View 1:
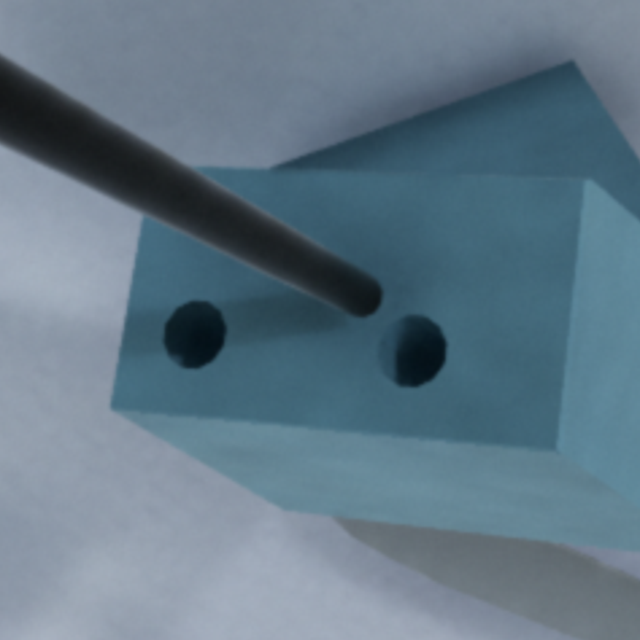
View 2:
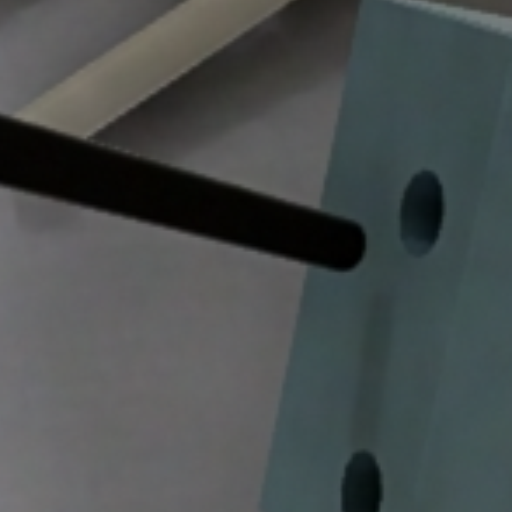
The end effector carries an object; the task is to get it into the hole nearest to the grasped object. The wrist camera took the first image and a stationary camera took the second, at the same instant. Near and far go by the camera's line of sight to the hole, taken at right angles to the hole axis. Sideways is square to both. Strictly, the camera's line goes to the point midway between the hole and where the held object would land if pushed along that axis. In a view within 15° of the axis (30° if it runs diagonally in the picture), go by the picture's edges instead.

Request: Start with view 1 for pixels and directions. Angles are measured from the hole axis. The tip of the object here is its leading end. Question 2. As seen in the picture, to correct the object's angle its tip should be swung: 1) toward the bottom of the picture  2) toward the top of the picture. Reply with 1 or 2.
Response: 1
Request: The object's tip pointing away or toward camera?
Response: away
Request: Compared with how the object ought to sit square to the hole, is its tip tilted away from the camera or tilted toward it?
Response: Away from the camera
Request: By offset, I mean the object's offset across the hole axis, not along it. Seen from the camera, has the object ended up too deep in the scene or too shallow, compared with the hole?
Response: Too deep
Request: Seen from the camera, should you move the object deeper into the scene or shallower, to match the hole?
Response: Shallower
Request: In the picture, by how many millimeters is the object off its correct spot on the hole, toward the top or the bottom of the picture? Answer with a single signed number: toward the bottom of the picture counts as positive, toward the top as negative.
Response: -1.7 mm
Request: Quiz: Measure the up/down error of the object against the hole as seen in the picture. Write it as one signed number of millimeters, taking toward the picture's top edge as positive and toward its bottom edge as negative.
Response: +1.7 mm
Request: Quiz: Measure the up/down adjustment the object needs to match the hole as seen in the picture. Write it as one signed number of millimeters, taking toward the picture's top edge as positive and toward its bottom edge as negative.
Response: -1.7 mm
